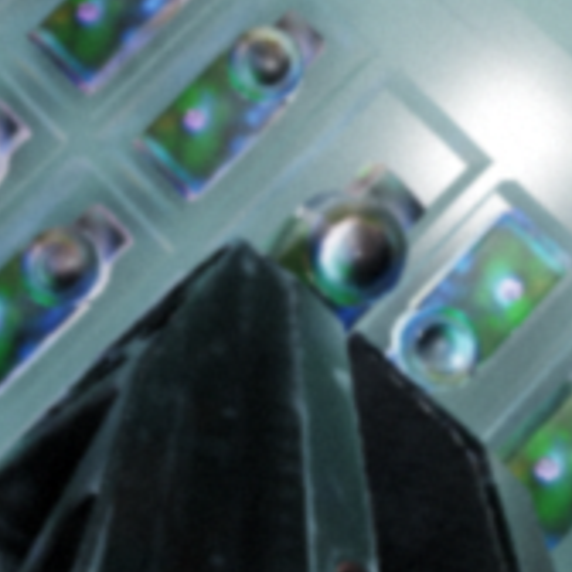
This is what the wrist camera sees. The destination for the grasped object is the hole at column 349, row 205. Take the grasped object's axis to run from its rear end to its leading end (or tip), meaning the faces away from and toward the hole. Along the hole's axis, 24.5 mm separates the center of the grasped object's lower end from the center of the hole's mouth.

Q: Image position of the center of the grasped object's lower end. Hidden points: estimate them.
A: [296, 278]
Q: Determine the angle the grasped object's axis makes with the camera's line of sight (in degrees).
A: 23°
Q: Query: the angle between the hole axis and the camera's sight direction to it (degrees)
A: 6°
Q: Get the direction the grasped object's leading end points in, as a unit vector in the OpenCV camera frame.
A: [-0.26, -0.08, 0.96]
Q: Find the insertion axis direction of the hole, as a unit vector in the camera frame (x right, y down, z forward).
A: [0.01, 0.16, 0.99]
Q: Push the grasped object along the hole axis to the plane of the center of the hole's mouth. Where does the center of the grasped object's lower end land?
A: [292, 275]
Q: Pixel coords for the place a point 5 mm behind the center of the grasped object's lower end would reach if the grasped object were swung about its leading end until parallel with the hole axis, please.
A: [297, 278]
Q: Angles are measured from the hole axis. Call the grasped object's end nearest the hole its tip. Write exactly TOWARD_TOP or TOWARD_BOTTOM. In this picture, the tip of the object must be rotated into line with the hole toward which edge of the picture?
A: TOWARD_BOTTOM
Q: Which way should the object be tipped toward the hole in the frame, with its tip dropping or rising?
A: dropping
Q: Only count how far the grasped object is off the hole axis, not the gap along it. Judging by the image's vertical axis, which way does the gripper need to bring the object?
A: Up
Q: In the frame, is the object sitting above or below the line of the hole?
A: Below
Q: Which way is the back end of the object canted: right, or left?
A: It's canted right.
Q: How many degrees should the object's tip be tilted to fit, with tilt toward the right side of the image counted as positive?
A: 16°
